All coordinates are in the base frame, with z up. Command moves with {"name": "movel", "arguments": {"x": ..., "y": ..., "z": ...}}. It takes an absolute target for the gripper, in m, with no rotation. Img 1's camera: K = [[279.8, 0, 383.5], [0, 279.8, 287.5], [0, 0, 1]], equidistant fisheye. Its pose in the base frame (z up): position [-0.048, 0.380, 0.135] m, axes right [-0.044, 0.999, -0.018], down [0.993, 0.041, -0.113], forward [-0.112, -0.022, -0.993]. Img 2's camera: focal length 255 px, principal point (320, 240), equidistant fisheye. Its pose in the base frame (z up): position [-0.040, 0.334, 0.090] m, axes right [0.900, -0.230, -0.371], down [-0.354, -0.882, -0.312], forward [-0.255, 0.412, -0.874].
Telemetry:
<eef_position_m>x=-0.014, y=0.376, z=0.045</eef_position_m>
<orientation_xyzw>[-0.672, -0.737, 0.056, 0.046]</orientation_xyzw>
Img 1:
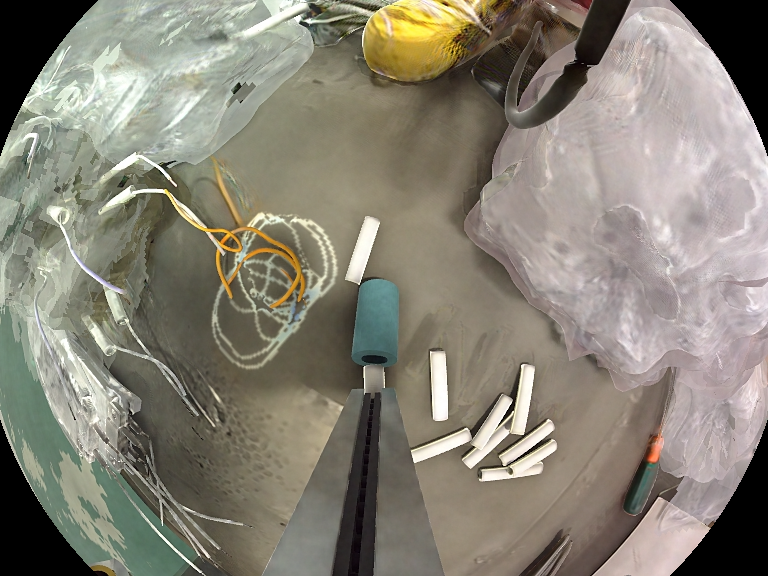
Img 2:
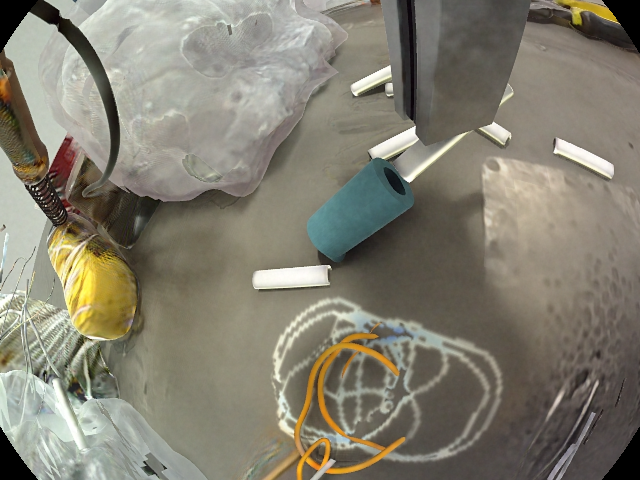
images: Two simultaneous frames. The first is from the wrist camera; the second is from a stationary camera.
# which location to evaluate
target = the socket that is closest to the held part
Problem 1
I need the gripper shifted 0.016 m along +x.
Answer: {"name": "movel", "arguments": {"x": 0.002, "y": 0.376, "z": 0.045}}

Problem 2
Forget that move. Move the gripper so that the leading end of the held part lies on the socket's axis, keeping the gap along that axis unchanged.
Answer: {"name": "movel", "arguments": {"x": -0.013, "y": 0.376, "z": 0.044}}
